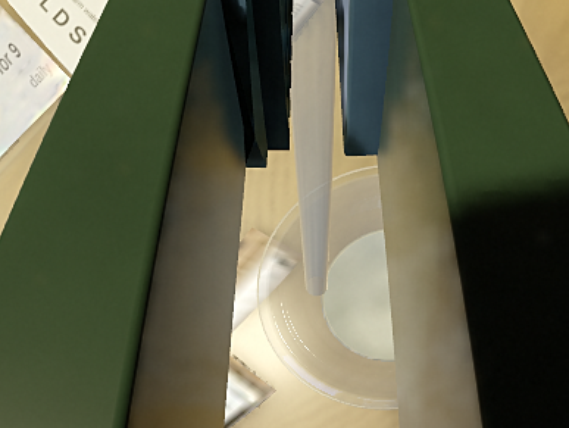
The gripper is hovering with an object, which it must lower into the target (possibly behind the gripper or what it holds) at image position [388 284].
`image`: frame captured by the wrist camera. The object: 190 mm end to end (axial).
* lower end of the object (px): (316, 286)
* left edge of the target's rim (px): (291, 289)
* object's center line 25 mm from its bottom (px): (316, 267)
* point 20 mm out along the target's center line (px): (387, 280)
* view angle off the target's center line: 4 degrees
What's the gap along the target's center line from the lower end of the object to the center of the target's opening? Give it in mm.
Unclear from nearly end-on: roughly 0 to 13 mm. A look from the side would help.
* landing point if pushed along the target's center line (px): (317, 286)
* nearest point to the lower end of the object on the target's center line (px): (388, 284)
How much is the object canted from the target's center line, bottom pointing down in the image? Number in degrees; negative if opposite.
+10
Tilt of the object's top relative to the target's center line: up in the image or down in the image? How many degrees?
10 degrees up
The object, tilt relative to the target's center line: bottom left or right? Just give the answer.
left
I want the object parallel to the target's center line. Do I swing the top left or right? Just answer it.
left
